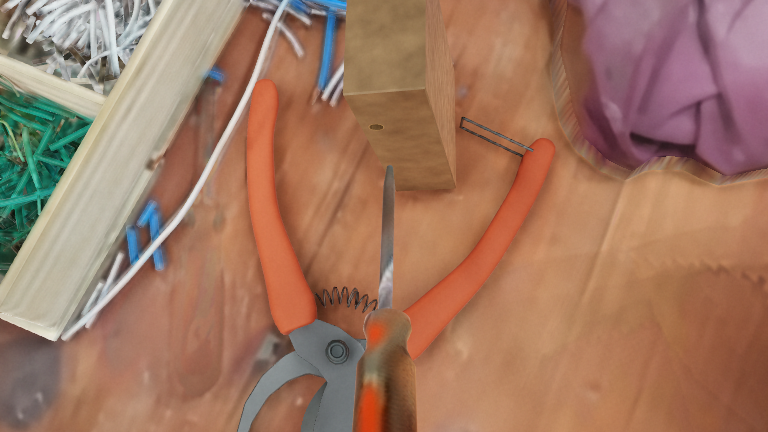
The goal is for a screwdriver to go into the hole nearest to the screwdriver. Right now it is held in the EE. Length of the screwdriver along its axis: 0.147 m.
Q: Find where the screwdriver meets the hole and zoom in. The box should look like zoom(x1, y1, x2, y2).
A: zoom(300, 100, 470, 270)
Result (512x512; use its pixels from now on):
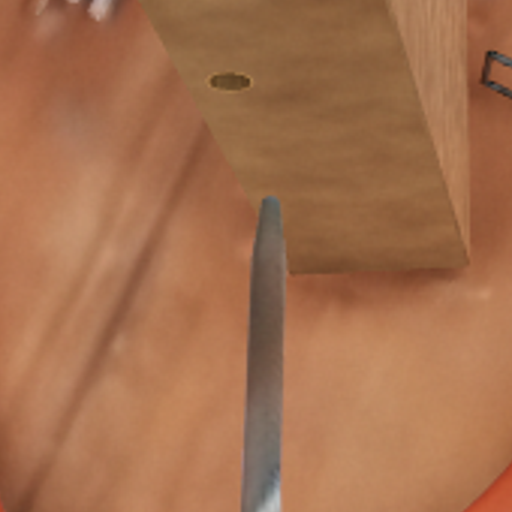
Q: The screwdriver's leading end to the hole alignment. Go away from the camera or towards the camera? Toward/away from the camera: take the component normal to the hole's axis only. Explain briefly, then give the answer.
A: Leading end at (270, 202), hole at (229, 81)
Gap along the axis ≈ 14.8 mm
Pushed straight in, it lands at (272, 93)
Its miss has a component of 10.5 px away from the camera
Scale that way ≈ 3.39 px/mm
Offset = 10.5 / 3.39 = 3.1 mm
Answer: Towards
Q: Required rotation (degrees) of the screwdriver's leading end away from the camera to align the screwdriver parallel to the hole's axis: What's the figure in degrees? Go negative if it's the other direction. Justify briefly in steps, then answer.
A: If it were straight, the screwdriver would be seen about 68° from end-on
It's seen about 45° from end-on
Its tail end leans 68 - 45 = 23° towards the camera, so its leading end points away from the camera
Answer: -23
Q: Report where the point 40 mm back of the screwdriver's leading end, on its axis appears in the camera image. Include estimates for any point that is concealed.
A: (264, 456)
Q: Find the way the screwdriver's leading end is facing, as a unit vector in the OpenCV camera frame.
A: [0.02, -0.75, 0.66]
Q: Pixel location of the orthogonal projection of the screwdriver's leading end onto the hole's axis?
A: (227, 192)
